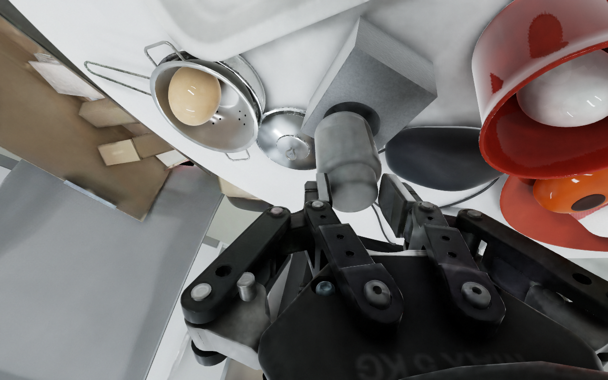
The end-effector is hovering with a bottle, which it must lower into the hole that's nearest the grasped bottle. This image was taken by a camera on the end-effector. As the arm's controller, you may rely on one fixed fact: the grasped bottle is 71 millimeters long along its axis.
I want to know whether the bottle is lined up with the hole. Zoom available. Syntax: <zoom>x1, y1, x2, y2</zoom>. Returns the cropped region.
<zoom>260, 70, 440, 250</zoom>
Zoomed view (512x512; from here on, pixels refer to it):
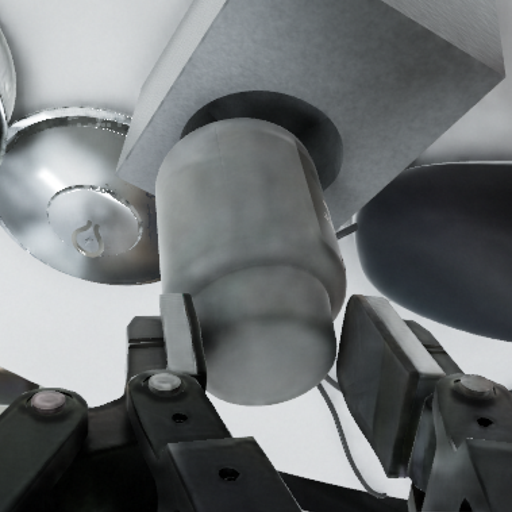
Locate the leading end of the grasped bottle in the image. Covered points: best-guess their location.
(233, 182)
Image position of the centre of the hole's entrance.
(259, 156)
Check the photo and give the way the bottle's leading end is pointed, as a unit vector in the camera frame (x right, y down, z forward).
[0.00, -0.69, 0.73]
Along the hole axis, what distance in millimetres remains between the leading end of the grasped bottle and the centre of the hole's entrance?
6 mm
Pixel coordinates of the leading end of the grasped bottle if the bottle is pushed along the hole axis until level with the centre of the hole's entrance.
(235, 169)
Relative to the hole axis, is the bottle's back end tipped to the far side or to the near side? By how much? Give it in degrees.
12° to the near side
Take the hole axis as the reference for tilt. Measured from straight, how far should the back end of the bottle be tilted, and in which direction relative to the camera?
12°, away from the camera
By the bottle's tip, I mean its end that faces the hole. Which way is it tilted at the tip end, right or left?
left
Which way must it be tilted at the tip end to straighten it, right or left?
right
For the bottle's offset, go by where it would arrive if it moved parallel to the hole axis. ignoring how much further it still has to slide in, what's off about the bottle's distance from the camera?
it's too far
